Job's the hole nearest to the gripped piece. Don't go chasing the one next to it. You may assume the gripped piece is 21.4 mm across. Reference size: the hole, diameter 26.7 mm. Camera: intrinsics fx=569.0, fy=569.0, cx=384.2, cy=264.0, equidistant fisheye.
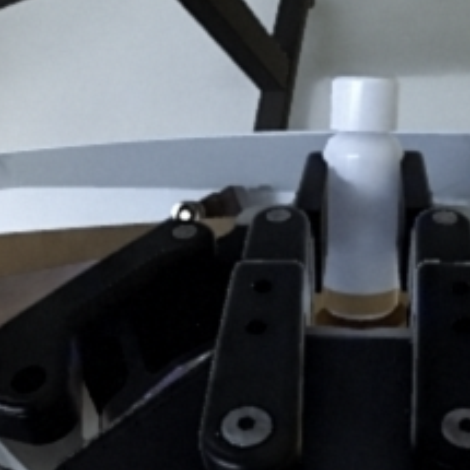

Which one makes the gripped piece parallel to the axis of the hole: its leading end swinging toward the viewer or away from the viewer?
Away
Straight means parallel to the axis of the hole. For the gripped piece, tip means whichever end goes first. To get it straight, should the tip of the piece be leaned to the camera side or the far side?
Lean it 4.1° to the far side.
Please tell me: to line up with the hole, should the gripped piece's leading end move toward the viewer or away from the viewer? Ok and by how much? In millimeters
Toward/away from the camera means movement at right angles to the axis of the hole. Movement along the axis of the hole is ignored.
Toward, 1 mm
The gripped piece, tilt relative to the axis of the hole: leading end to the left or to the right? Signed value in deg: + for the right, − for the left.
-6.7
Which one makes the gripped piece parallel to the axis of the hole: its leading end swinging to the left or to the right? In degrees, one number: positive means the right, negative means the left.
+6.7
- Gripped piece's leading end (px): (359, 307)
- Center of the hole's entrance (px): (361, 315)
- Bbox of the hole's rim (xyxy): [313, 295, 408, 338]
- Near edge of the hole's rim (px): (363, 338)
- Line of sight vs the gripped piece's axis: 68.8°
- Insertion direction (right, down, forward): [0.07, 0.93, 0.36]
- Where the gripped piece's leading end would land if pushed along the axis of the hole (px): (360, 314)
